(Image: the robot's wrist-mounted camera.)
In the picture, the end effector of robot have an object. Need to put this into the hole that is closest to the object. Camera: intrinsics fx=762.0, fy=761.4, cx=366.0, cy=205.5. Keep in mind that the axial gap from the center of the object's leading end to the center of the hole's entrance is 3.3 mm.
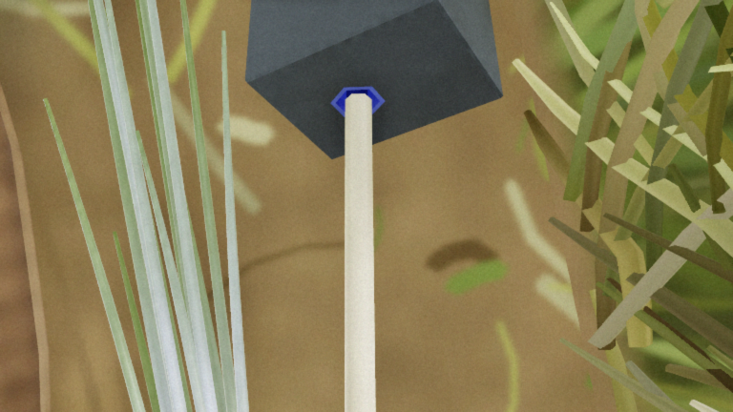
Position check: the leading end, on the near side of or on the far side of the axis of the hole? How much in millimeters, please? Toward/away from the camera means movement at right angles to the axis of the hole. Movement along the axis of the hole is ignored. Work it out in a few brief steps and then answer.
Leading end at [358, 99], hole at [357, 102]
Gap along the axis ≈ 3.3 mm
Pushed straight in, it lands at [358, 85]
Its miss has a component of 16.4 px to the near side
Scale that way ≈ 3.49 px/mm
Offset = 16.4 / 3.49 = 4.7 mm
Answer: 4.7 mm to the near side
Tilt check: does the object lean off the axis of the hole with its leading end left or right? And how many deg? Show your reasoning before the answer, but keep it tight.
Leading end at [358, 99]
50 mm back along its center line: [359, 379]
If it were straight, that would be at [364, 364]
The difference has a component of 4.6 px left
At about 6.59 px/mm, that's 4.6 / 6.59 = 0.7 mm
Its tail end leans asin(0.7 / 50) = 1° that way, so its leading end points right
Answer: 1° right
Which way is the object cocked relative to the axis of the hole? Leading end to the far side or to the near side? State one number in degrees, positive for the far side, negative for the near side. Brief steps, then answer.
If it were straight, the object would be seen about 50° from end-on
It's seen about 60° from end-on
Its tail end leans 60 - 50 = 10° to the far side, so its leading end points to the near side
Answer: -10
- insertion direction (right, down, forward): [-0.02, -0.85, 0.52]
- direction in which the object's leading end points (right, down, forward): [-0.01, -0.93, 0.37]
